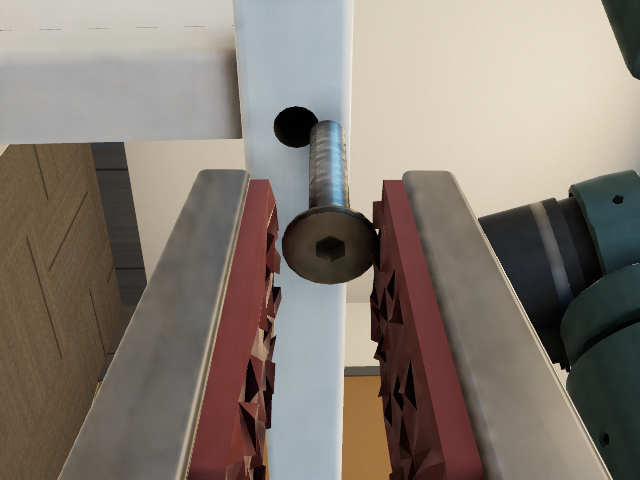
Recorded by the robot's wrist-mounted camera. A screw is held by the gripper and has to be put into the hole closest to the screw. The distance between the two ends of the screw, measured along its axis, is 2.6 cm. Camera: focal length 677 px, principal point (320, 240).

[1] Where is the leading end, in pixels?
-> (327, 133)

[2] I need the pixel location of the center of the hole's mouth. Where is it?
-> (296, 127)

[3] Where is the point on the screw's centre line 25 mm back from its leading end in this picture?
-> (330, 244)

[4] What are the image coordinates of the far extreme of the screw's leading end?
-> (327, 149)

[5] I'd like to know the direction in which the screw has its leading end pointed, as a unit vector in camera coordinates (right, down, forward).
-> [0.00, -0.60, 0.80]

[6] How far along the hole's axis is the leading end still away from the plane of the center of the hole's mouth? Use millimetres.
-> 2.6 mm

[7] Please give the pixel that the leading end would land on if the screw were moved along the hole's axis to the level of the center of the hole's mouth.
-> (326, 125)

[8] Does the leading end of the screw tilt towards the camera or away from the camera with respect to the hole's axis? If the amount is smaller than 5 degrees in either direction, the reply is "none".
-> none

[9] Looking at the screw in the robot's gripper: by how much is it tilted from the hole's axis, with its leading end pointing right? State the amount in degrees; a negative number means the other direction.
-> 2

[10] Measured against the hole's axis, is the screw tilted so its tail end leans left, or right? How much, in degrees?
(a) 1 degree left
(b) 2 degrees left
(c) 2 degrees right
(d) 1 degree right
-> b
